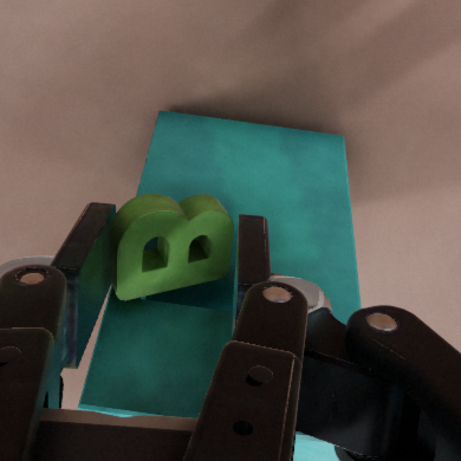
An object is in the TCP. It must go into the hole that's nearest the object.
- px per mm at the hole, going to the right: 3.8
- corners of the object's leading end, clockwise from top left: [109, 281], [214, 258], [227, 277], [117, 303]
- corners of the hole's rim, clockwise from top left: [146, 269], [264, 286], [263, 316], [140, 298]

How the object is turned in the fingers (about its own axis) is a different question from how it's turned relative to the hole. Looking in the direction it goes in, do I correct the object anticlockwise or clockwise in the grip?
clockwise

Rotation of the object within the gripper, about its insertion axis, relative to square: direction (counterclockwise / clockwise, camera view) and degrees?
counterclockwise, 27°
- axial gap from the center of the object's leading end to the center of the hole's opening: 3.7 mm

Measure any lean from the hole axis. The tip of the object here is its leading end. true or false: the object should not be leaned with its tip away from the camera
false

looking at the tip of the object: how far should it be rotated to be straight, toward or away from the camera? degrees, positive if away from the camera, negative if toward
+15°
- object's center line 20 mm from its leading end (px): [175, 215]

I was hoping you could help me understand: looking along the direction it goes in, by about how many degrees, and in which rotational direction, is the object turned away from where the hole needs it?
28° counterclockwise

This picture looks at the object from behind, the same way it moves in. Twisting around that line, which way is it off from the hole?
Counterclockwise.

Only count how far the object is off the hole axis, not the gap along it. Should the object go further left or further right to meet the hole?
right

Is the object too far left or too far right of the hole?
left

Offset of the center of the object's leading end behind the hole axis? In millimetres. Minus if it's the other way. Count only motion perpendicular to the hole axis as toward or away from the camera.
0.2
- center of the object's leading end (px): [169, 279]
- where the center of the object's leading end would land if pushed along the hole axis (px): [168, 288]
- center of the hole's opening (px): [203, 292]
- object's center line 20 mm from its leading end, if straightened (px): [173, 229]
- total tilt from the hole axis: 15 degrees
